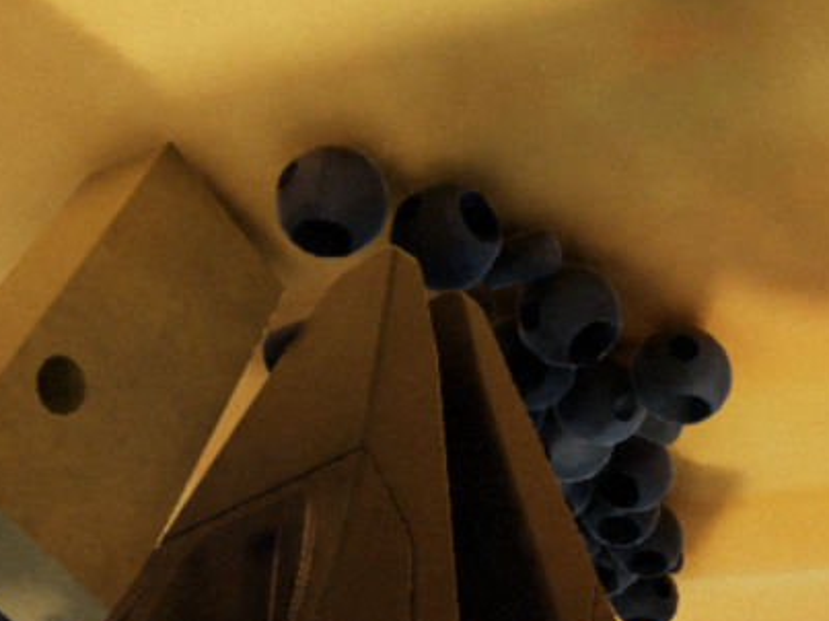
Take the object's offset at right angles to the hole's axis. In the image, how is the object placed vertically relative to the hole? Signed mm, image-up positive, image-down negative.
-3.7 mm
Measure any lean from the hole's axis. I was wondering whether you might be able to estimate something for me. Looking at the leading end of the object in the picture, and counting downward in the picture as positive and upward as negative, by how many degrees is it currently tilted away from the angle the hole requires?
+5°
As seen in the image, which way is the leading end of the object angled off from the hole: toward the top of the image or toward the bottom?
bottom
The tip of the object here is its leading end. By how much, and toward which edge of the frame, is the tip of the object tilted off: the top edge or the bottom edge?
5° toward the bottom edge
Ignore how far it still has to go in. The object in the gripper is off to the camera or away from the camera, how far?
Away from the camera, 3.7 mm.
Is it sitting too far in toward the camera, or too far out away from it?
Too far out away from it
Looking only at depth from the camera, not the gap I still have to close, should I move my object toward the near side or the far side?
Toward the near side.
